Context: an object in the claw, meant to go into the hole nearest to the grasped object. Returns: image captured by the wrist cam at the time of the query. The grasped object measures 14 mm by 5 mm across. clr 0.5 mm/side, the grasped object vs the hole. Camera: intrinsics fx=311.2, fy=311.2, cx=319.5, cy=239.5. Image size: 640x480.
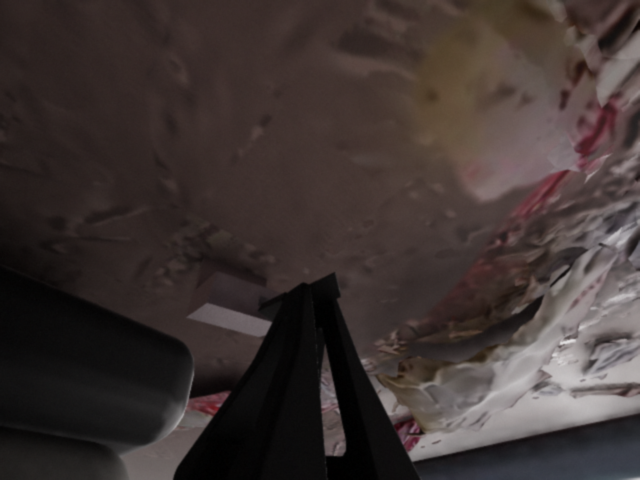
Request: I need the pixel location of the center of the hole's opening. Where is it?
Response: (270, 304)

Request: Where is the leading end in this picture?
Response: (268, 314)

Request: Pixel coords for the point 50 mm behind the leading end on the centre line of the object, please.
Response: (318, 294)

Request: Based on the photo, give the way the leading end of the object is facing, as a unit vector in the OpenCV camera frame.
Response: [-0.55, 0.36, 0.76]

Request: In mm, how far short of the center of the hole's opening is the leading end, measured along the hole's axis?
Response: 6.4 mm

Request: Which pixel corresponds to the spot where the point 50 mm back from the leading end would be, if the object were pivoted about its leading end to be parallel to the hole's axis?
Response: (319, 295)

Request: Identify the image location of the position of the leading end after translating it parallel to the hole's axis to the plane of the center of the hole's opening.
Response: (264, 316)

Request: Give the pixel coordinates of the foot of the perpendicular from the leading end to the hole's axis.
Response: (275, 302)

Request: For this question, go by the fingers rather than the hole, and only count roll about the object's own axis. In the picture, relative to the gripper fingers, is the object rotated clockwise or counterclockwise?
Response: It's rotated clockwise.

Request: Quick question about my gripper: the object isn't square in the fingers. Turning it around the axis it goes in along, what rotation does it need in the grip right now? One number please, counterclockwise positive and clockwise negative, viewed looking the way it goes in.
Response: 15°

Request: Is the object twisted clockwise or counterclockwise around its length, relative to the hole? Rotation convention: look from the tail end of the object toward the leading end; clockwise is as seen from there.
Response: Clockwise

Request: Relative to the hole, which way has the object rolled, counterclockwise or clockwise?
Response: Clockwise

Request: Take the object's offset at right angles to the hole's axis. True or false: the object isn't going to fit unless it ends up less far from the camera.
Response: False

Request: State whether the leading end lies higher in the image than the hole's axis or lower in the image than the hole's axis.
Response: Lower

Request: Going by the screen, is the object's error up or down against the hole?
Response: The error is down on the screen.
